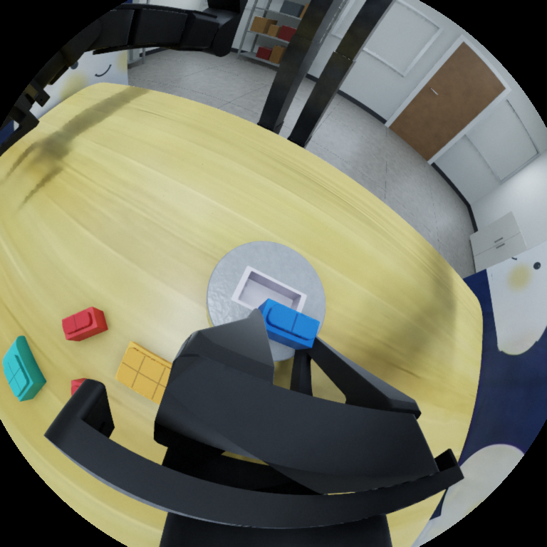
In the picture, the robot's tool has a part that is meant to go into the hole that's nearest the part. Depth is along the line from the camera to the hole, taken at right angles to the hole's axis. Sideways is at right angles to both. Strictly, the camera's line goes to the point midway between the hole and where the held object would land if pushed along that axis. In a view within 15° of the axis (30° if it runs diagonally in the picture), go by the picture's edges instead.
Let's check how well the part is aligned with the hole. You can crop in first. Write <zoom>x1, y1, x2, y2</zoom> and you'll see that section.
<zoom>180, 270, 350, 440</zoom>
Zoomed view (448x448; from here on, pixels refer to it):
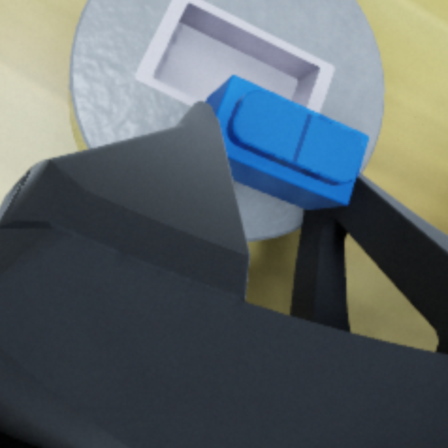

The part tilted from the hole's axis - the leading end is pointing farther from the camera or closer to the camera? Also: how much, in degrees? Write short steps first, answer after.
Leading end at (259, 154)
20 mm back along its center line: (294, 140)
If it were straight, that would be at (293, 144)
The difference has a component of 2.6 px farther from the camera
At about 4.83 px/mm, that's 2.6 / 4.83 = 0.5 mm
Its tail end leans asin(0.5 / 20) = 1° that way, so its leading end points closer to the camera
Answer: Closer, 1°

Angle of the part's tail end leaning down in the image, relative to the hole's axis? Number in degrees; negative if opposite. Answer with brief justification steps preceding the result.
Leading end at (259, 154)
20 mm back along its center line: (294, 140)
If it were straight, that would be at (293, 144)
The difference has a component of 3.2 px up in the image
At about 5.16 px/mm, that's 3.2 / 5.16 = 0.6 mm
Its tail end leans asin(0.6 / 20) = 2° that way, so its leading end points down in the image
Answer: -2

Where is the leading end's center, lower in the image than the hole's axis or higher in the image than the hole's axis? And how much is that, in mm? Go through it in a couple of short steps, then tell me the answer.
Leading end at (259, 154), hole at (240, 72)
Gap along the axis ≈ 3.9 mm
Pushed straight in, it lands at (253, 156)
Its miss has a component of 80.4 px down in the image
Scale that way ≈ 4.27 px/mm
Offset = 80.4 / 4.27 = 18.8 mm
Answer: Lower, 18.8 mm

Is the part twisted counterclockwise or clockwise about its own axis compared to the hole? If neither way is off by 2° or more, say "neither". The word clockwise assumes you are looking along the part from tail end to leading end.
neither

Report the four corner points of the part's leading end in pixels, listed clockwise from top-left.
(207, 95), (329, 149), (309, 211), (182, 158)

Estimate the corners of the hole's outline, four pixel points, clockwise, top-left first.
(187, 1), (320, 67), (293, 143), (151, 77)

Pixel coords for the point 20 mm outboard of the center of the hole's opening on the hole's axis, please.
(269, 50)

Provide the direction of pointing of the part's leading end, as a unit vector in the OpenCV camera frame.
[-0.31, 0.37, 0.88]
